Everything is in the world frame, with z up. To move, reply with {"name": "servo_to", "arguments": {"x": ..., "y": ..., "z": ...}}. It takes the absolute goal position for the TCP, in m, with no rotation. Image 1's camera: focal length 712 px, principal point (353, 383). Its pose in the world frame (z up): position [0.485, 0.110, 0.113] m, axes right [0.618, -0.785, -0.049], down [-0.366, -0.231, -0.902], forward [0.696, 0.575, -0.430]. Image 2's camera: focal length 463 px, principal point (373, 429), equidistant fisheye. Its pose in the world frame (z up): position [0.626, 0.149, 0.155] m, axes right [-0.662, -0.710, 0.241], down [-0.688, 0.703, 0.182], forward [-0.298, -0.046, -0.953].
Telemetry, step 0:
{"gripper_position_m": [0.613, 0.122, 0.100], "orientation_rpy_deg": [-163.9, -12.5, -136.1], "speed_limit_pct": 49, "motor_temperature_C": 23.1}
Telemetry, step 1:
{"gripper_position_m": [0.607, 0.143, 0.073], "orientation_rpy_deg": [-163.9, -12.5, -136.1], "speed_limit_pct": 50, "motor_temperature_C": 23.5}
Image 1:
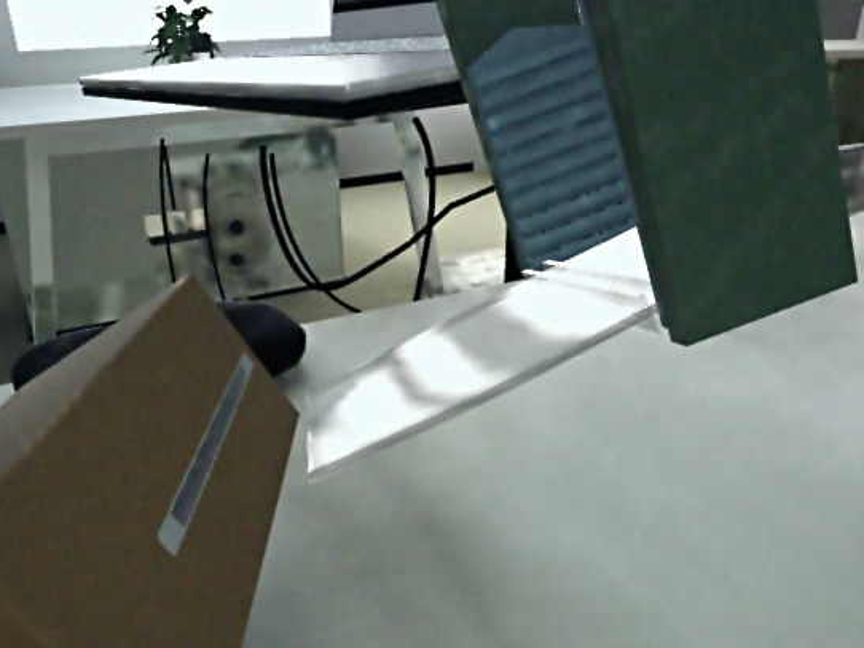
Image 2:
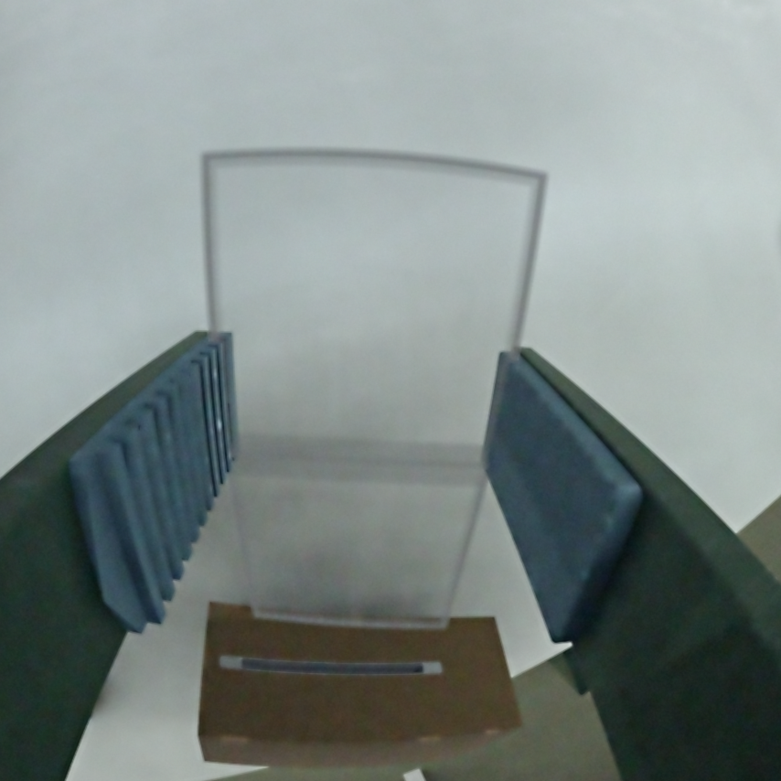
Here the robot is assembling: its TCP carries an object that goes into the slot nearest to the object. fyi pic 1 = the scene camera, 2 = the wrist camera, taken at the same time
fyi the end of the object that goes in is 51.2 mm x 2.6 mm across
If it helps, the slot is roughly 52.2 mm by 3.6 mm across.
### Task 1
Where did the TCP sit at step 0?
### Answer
[0.613, 0.122, 0.100]
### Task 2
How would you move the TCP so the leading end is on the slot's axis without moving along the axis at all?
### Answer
{"name": "servo_to", "arguments": {"x": 0.606, "y": 0.147, "z": 0.080}}
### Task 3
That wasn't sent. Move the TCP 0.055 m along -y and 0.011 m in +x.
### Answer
{"name": "servo_to", "arguments": {"x": 0.618, "y": 0.088, "z": 0.073}}
